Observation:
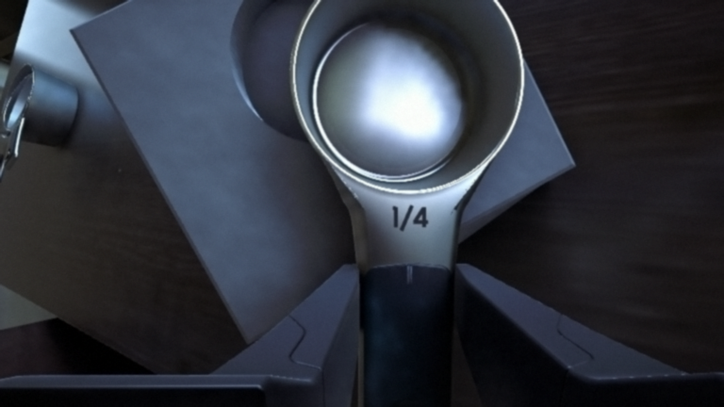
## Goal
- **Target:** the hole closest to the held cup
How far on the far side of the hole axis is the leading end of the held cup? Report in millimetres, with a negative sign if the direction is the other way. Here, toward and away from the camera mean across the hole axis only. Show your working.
Leading end at (393, 99), hole at (323, 52)
Gap along the axis ≈ 2.3 mm
Pushed straight in, it lands at (392, 100)
Its miss has a component of 29.6 px to the near side
Scale that way ≈ 3.16 px/mm
Offset = 29.6 / 3.16 = 9.4 mm
=> -9.4
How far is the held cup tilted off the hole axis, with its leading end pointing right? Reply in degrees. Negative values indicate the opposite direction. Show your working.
Leading end at (393, 99)
20 mm back along its center line: (406, 83)
If it were straight, that would be at (405, 82)
The difference has a component of 0.8 px right
At about 3.75 px/mm, that's 0.8 / 3.75 = 0.2 mm
Its rear end leans asin(0.2 / 20) = 1° that way, so its leading end points left
=> -1
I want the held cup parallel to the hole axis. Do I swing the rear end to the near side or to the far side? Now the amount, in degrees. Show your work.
If it were straight, the held cup would be seen about 15° from end-on
It's seen about 15° from end-on
Its rear end leans 15 - 15 = 0°
=> 0°
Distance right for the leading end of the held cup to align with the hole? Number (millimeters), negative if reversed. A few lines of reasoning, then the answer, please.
Leading end at (393, 99), hole at (323, 52)
Gap along the axis ≈ 2.3 mm
Pushed straight in, it lands at (392, 100)
Its miss has a component of 78.8 px right
Scale that way ≈ 3.15 px/mm
Offset = 78.8 / 3.15 = 25.0 mm
=> -25.0
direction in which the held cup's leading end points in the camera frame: [-0.08, -0.05, 1.00]
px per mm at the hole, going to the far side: 3.2
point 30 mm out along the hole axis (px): (320, 9)
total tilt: 1°
